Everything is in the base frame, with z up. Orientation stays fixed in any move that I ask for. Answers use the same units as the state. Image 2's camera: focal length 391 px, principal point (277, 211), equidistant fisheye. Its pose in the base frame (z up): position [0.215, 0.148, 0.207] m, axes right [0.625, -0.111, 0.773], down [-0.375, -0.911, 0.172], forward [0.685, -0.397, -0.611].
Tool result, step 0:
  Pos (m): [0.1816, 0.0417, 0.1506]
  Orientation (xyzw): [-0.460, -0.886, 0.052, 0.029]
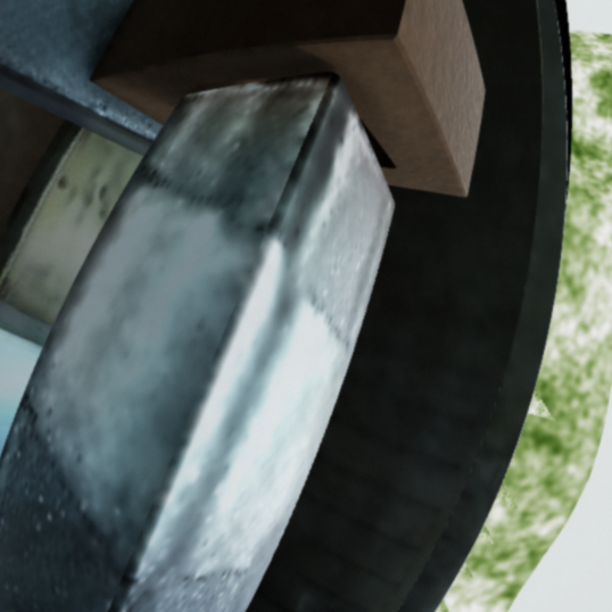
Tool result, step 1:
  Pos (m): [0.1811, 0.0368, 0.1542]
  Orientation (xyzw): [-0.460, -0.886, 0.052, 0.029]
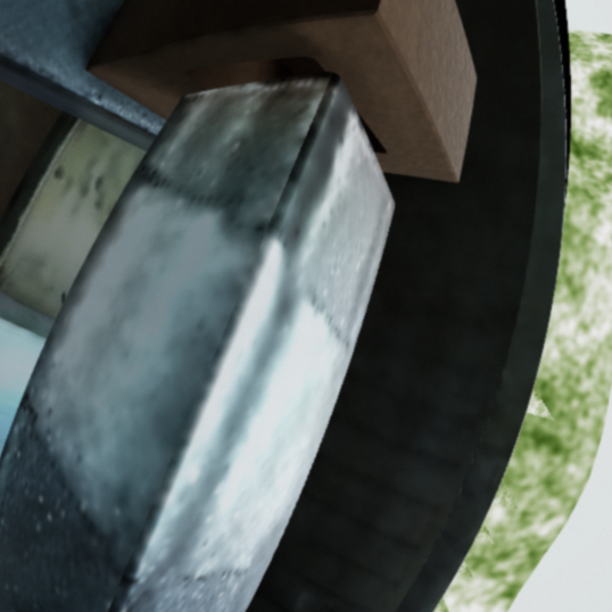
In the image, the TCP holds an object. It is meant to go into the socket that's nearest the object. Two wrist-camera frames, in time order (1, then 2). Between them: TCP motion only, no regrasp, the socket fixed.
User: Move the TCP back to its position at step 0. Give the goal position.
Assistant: [0.1816, 0.0417, 0.1506]

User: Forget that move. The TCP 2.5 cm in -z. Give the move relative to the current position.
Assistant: [0.0000, 0.0000, -0.0250]
